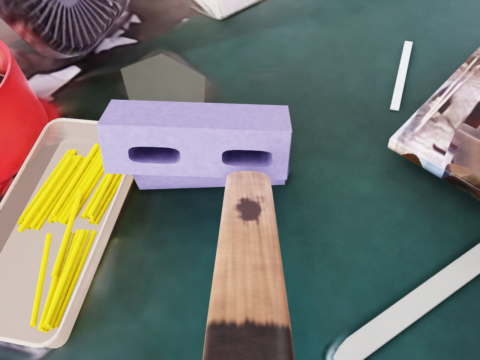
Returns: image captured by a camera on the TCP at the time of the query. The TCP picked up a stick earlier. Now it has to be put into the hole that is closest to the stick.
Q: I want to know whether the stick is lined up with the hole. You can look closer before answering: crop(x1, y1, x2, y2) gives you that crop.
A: crop(150, 100, 330, 280)
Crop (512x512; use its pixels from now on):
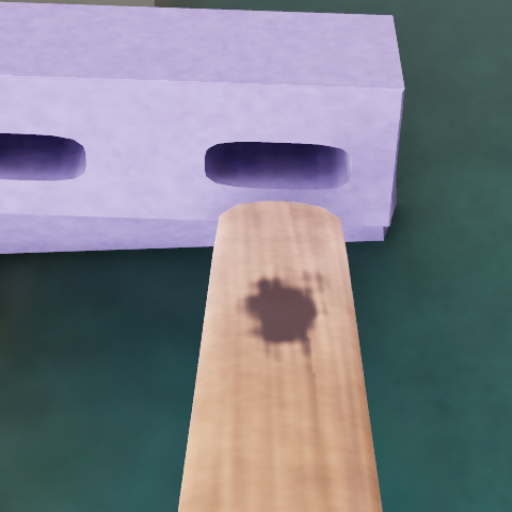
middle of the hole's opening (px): (278, 166)
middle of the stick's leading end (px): (280, 205)
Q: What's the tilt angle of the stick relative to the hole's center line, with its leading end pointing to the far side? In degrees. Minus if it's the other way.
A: 5
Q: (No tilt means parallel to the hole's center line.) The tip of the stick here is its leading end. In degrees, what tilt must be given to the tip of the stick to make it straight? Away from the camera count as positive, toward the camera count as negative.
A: -5°
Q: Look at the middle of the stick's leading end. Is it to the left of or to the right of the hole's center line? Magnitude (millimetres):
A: right, 0.4 mm
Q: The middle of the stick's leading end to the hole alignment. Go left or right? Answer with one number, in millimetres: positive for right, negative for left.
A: -0.4
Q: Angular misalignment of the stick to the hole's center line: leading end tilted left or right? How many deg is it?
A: 0 degrees
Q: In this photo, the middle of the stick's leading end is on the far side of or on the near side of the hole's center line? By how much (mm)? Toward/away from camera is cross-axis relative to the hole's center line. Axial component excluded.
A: far side, 4.2 mm
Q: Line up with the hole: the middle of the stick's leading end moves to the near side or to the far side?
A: near side
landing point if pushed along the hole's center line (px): (280, 185)
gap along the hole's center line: 6.9 mm
